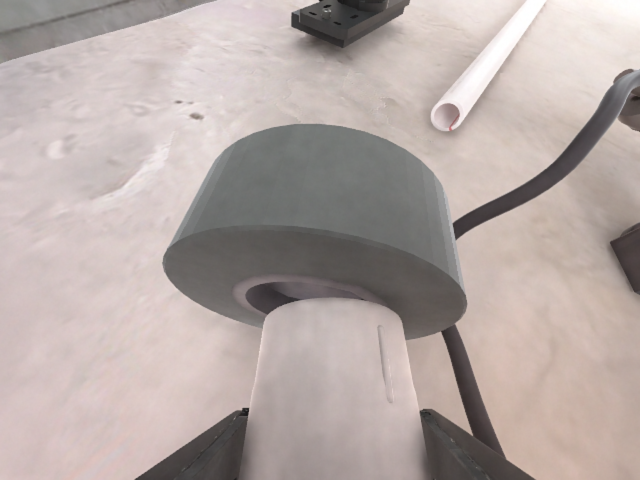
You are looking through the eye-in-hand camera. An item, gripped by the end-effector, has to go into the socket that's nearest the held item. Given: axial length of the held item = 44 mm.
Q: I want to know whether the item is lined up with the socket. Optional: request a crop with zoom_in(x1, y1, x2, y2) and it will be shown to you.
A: zoom_in(170, 150, 500, 480)
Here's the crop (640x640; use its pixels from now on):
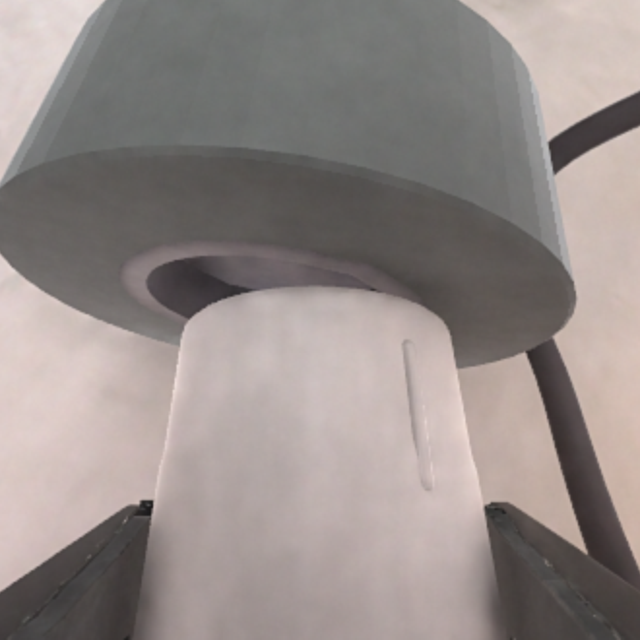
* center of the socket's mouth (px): (272, 308)
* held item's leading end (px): (314, 338)
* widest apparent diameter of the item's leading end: 265 px
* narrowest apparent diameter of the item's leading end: 92 px
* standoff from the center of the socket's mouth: 5 mm
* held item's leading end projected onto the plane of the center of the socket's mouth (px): (317, 308)

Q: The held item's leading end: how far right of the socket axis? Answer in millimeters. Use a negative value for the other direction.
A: +8

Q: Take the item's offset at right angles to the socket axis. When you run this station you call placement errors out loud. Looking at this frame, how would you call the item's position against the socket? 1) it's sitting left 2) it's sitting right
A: 2

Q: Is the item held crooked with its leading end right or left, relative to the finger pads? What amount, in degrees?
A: 0°

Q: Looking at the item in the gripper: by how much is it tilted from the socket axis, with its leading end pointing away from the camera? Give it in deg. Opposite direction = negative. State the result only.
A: +5

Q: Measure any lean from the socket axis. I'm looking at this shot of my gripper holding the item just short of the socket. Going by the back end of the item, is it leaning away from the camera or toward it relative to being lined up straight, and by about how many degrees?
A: Toward the camera, 5°

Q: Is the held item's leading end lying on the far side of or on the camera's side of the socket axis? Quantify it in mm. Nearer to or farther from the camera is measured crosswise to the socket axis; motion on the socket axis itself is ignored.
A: camera's side, 4 mm
